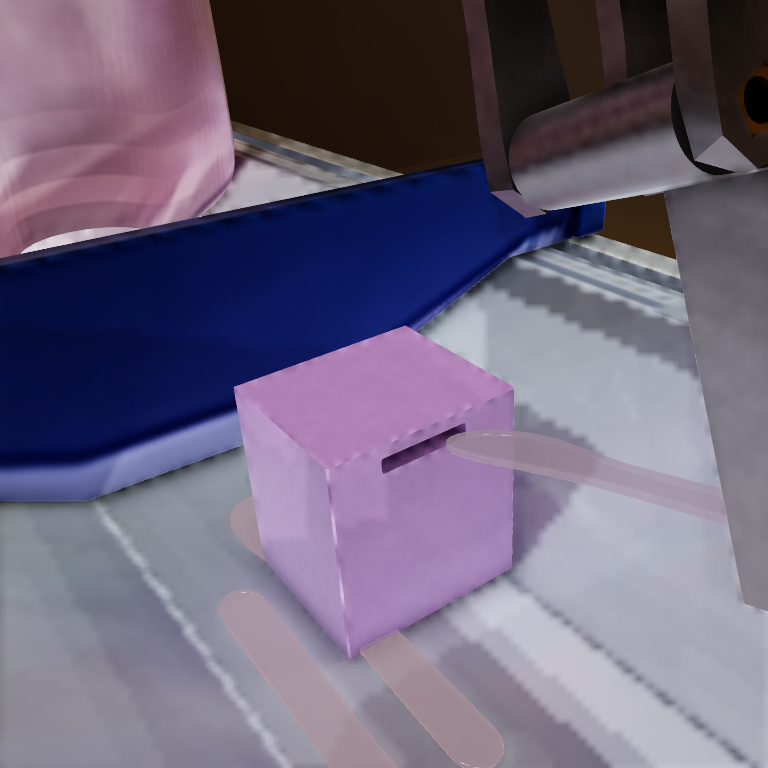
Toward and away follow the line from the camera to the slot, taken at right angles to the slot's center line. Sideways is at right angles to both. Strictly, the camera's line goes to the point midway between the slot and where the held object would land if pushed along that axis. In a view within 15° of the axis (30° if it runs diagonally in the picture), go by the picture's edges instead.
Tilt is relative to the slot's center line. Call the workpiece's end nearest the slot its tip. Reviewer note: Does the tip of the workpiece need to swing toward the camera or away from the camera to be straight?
The tip needs to swing 15° toward the camera.

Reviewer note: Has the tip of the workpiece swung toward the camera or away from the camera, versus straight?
The tip has swung 15° away from the camera.

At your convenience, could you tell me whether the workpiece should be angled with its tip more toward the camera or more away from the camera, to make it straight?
Toward

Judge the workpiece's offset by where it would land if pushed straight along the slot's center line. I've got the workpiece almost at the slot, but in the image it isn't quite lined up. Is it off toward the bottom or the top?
top

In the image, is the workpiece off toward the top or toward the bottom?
Top

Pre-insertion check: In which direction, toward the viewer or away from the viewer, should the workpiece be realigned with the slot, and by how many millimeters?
Toward the viewer, 1.7 mm

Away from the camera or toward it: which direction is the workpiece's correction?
Toward the camera.

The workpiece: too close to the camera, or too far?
Too far

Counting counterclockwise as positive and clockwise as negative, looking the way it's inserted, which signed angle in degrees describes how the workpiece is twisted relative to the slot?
-12°

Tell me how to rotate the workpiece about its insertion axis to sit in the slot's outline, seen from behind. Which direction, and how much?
Counterclockwise, 12 degrees

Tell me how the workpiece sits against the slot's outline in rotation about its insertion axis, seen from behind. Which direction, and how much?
Clockwise, 12 degrees

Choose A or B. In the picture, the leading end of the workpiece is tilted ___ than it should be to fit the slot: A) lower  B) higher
A

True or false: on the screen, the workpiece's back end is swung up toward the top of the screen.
True
